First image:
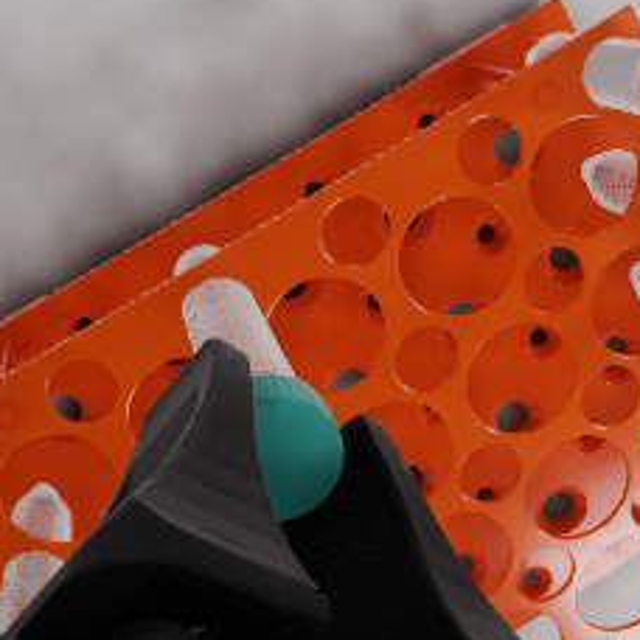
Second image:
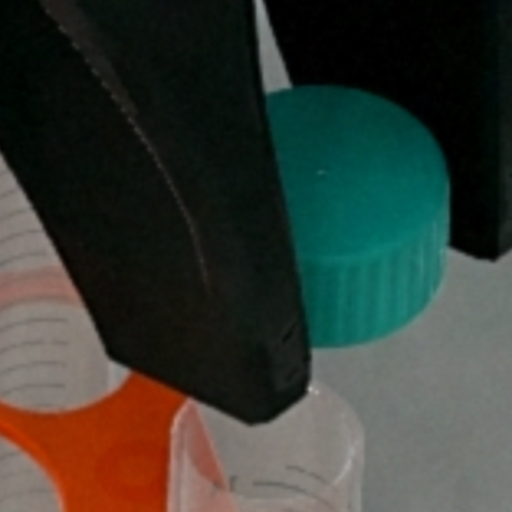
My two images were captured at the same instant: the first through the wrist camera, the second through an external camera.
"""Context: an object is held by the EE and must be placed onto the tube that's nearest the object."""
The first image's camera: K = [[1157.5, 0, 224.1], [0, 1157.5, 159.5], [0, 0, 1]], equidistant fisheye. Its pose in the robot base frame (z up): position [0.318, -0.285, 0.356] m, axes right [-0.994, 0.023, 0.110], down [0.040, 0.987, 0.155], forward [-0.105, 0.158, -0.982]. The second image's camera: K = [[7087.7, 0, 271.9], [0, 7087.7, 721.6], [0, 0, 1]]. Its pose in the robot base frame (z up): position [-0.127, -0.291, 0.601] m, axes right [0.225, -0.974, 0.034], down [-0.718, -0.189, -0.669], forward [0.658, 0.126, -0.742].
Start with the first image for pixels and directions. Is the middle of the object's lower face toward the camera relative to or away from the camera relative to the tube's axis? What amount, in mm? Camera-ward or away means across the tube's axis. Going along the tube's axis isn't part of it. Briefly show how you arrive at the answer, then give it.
The first image: leading end at (266, 435), tube at (258, 407)
The second image: leading end at (318, 258), tube at (267, 439)
Let g be the gap along the axis, d the offset away from the first image's camera, and s the offset to the right in the first image
s ≈ -0.5 mm
In the first image it looks 4.7 mm out along the axis: 0.39 g + 0.92 d = 4.7
In the second image it looks 15.3 mm out along the axis: 0.7 g - 0.09 d - 0.71 s = 15.3
Solving: g = 20.9 mm, d = -3.7 mm
So: Toward, 3.7 mm

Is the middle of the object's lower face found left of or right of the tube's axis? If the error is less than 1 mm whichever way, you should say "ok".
ok

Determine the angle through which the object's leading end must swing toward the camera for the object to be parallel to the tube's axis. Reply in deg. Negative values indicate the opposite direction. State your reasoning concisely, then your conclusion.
Leading end at (266, 435)
10 mm back along its center line: (277, 460)
If it were straight, that would be at (276, 460)
The difference has a component of 0.5 px away from the camera
At about 5.88 px/mm, that's 0.5 / 5.88 = 0.1 mm
Its rear end leans asin(0.1 / 10) = 1° that way, so its leading end points toward the camera
So: -1
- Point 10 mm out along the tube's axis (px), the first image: (266, 428)
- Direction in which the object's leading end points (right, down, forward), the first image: [-0.13, -0.16, 0.98]
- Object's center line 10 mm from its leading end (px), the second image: (322, 173)
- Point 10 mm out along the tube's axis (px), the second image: (271, 357)
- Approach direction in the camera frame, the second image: [-0.03, 0.67, 0.74]
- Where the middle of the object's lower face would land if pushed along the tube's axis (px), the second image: (309, 433)
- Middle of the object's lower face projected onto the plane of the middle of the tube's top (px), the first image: (249, 390)

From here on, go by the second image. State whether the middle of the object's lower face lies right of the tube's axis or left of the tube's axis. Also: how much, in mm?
Right, 3.5 mm

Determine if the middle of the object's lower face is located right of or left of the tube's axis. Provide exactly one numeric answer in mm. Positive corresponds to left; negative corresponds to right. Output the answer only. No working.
-3.5
